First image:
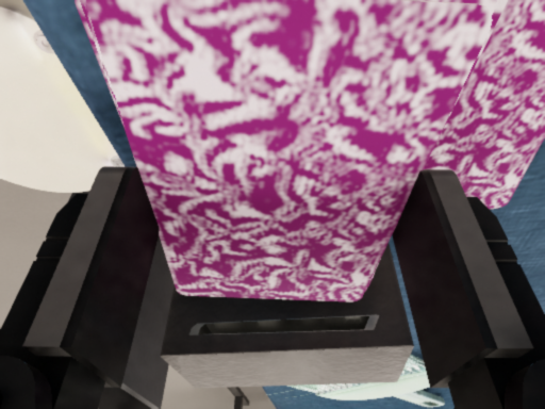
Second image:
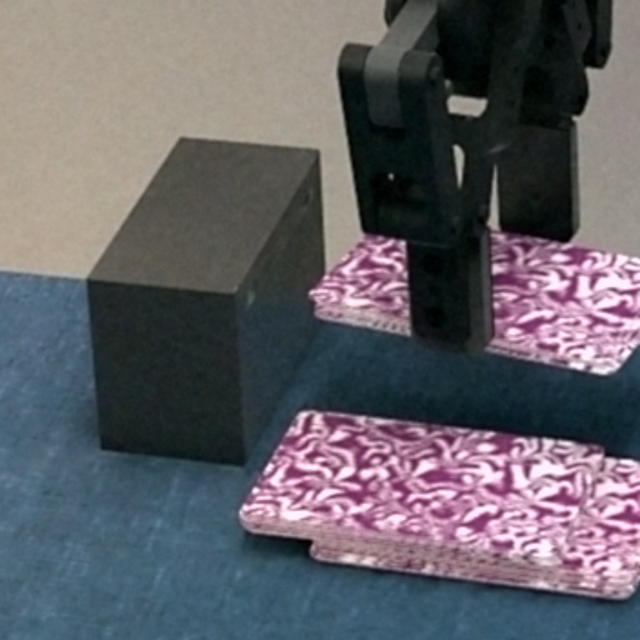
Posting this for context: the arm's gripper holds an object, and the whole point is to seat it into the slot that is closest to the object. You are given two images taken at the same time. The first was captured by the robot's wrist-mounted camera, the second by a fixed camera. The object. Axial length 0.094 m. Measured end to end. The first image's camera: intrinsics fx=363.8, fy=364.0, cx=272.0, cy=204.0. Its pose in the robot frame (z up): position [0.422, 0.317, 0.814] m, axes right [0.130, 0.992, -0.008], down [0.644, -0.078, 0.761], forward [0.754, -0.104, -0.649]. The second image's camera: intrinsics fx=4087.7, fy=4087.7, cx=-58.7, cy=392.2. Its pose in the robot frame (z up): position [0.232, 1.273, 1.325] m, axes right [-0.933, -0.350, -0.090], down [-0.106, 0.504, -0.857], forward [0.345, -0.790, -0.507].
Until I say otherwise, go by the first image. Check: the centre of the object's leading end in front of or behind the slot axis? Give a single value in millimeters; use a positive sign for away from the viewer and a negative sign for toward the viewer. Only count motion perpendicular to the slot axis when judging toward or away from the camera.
2.6
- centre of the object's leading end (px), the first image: x=274, y=295
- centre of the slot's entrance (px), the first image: x=282, y=326
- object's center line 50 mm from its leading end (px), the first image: x=278, y=184
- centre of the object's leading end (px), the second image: x=344, y=258
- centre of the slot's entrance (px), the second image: x=280, y=245
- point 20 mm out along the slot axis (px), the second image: x=348, y=252
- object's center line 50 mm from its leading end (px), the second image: x=510, y=291
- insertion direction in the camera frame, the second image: [-0.93, -0.11, 0.35]
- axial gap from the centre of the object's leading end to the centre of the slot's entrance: 18.8 mm
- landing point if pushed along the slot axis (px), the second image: x=281, y=252
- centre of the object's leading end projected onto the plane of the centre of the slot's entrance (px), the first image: x=281, y=319

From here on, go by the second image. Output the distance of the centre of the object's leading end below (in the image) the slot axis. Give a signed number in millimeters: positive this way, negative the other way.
2.0
